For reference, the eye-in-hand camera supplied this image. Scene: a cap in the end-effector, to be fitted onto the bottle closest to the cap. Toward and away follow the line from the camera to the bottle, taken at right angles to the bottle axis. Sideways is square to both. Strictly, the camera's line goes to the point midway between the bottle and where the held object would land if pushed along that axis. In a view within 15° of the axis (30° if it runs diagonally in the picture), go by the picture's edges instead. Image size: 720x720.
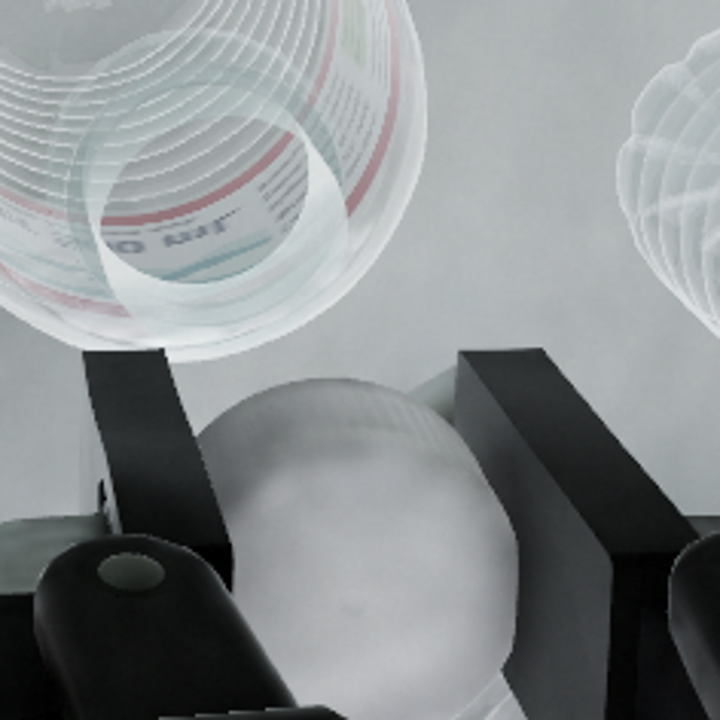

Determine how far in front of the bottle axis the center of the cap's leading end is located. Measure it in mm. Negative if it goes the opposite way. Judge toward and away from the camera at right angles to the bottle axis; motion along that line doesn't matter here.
-15.3

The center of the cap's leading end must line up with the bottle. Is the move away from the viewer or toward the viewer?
toward

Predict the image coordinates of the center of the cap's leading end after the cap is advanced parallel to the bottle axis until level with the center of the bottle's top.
(237, 337)

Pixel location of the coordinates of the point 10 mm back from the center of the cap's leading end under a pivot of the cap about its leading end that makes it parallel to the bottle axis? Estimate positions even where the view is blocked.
(352, 597)

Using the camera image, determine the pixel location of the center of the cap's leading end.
(323, 533)

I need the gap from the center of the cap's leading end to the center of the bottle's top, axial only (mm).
40.8 mm

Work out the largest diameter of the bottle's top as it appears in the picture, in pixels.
282 px

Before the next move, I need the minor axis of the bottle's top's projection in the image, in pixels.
259 px

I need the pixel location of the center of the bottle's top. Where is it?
(205, 198)

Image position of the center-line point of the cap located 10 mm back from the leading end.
(351, 596)

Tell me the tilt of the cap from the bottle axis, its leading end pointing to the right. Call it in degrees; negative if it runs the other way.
0

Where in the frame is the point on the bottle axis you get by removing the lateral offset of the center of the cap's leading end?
(286, 362)
